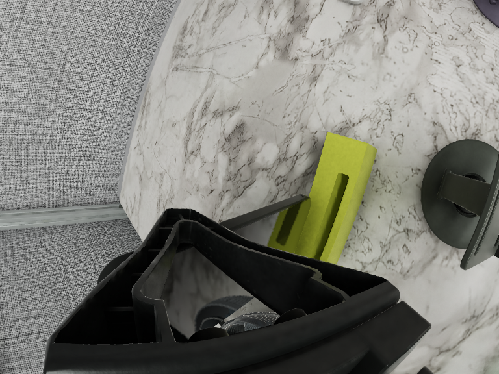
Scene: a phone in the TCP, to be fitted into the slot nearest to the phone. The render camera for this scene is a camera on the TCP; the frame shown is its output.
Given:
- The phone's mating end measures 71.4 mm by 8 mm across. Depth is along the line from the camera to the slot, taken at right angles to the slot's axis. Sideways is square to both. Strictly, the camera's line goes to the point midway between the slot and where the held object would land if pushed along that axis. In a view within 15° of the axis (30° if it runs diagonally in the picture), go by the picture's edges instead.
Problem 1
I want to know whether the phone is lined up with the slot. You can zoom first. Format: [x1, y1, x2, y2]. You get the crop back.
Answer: [110, 60, 420, 370]
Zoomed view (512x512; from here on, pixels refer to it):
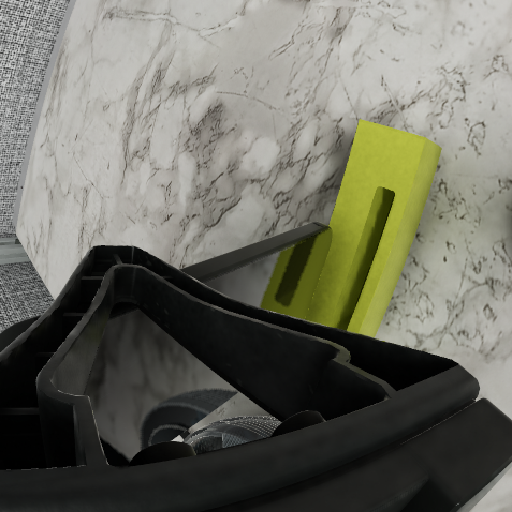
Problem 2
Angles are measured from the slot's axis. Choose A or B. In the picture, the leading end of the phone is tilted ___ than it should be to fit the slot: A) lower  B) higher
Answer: B
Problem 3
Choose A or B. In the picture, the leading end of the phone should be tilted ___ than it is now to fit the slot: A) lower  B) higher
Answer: A
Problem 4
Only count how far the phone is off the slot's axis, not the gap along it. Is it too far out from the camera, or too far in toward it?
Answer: Too far out from the camera, 27.0 mm.
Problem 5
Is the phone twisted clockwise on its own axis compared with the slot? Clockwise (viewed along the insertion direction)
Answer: Yes
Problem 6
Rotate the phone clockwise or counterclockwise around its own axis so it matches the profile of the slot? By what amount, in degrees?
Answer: 2° counterclockwise
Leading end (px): [308, 288]
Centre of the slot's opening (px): [361, 265]
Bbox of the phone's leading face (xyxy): [285, 228, 335, 340]
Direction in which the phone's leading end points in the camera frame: [0.61, -0.14, 0.78]
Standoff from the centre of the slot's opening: 4.5 mm
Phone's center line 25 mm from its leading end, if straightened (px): [280, 299]
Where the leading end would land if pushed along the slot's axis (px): [313, 286]
